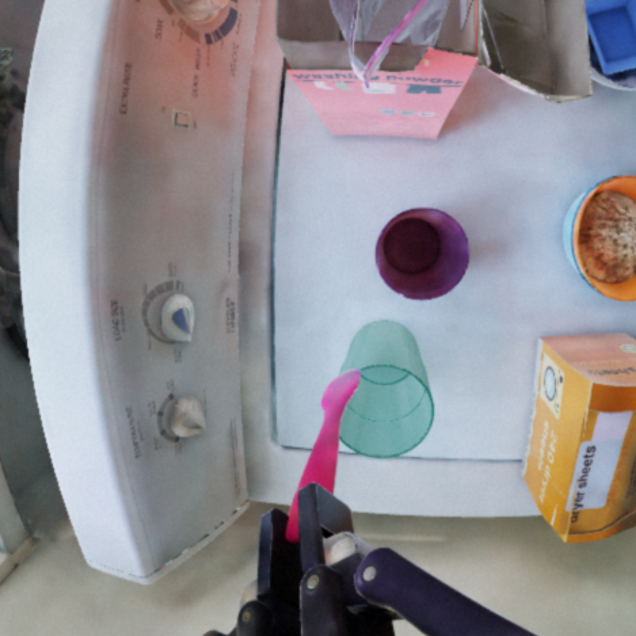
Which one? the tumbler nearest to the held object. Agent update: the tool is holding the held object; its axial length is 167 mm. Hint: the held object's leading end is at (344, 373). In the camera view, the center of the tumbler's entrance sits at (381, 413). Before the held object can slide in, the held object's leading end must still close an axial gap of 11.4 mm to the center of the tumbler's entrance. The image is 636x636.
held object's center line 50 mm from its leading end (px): (336, 403)
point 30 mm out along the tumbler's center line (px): (380, 432)
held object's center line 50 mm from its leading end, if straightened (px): (335, 404)
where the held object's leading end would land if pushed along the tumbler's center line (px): (346, 368)
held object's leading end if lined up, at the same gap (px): (381, 420)

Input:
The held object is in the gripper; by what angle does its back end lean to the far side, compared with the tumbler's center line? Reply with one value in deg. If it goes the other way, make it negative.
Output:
0

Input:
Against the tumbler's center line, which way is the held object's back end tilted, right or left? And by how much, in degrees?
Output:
0 degrees

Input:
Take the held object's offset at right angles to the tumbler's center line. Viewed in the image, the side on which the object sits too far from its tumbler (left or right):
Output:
Left

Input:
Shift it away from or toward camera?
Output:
Away

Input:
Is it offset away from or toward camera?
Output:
Toward
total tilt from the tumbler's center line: 1 degree
